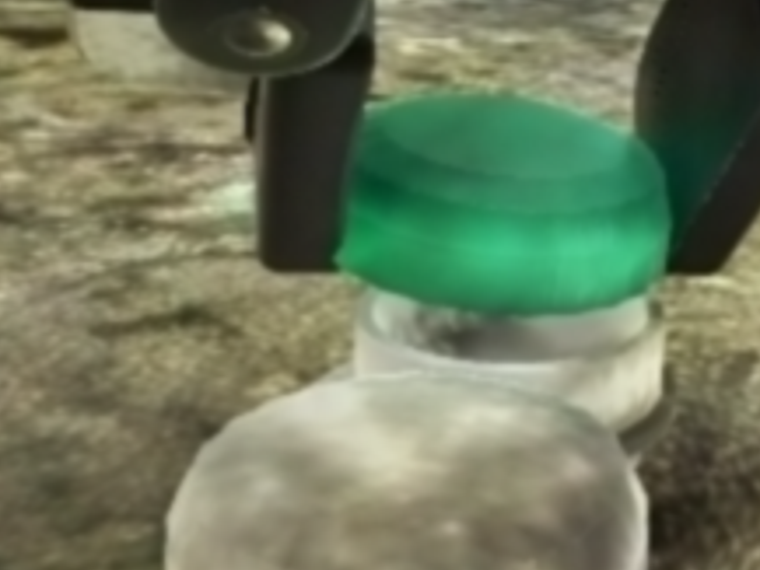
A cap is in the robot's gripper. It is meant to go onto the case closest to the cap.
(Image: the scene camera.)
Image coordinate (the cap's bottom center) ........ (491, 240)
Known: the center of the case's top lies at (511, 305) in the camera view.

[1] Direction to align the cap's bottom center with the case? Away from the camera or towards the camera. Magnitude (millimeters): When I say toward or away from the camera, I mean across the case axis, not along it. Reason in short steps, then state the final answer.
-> Bottom at (491, 240), case at (511, 305)
Gap along the axis ≈ 4.1 mm
Pushed straight on, it lands at (491, 282)
Its miss has a component of 23.0 px away from the camera
Scale that way ≈ 4.16 px/mm
Offset = 23.0 / 4.16 = 5.5 mm
So: Towards, 5.5 mm

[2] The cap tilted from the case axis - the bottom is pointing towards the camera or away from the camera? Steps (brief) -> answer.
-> Bottom at (491, 240)
10 mm back along its center line: (504, 136)
If it were straight, that would be at (493, 133)
The difference has a component of 1.7 px towards the camera
At about 3.09 px/mm, that's 1.7 / 3.09 = 0.6 mm
Its top leans asin(0.6 / 10) = 3° that way, so its bottom points away from the camera
So: Away

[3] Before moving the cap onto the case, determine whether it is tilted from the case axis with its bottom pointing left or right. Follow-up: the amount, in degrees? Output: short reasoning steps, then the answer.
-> Bottom at (491, 240)
10 mm back along its center line: (504, 136)
If it were straight, that would be at (493, 133)
The difference has a component of 11.9 px right
At about 11.42 px/mm, that's 11.9 / 11.42 = 1.0 mm
Its top leans asin(1.0 / 10) = 6° that way, so its bottom points left
So: Left, 6°

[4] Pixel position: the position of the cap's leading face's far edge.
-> (494, 178)
